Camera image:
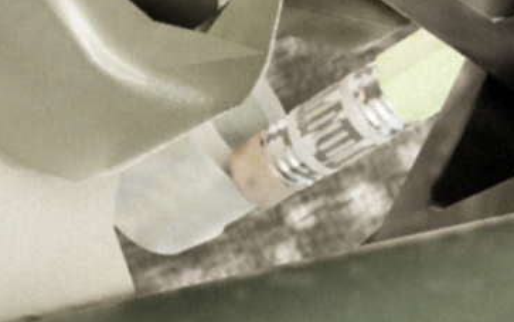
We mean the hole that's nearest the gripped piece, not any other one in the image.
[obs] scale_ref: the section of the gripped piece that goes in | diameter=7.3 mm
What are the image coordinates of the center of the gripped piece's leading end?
(250, 179)

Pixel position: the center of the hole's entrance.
(238, 117)

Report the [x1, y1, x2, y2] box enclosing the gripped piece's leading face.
[226, 148, 273, 210]

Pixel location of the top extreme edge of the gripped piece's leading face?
(232, 150)

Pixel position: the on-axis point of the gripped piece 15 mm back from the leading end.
(364, 109)

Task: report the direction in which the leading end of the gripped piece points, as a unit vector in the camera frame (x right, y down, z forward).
[-0.69, 0.43, 0.58]

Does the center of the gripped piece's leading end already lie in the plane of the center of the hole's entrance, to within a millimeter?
Yes

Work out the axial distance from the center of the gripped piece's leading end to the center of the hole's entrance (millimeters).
0.5 mm

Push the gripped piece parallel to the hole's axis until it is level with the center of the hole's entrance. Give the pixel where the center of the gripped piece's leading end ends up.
(246, 181)

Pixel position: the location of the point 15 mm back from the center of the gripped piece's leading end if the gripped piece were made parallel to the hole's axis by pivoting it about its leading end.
(363, 110)

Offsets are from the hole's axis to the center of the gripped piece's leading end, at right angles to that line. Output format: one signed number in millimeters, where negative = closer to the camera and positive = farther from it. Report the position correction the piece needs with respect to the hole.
5.0

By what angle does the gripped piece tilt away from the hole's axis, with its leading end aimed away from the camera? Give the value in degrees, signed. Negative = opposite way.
-1

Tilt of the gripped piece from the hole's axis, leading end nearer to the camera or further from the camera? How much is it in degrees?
Nearer, 1°
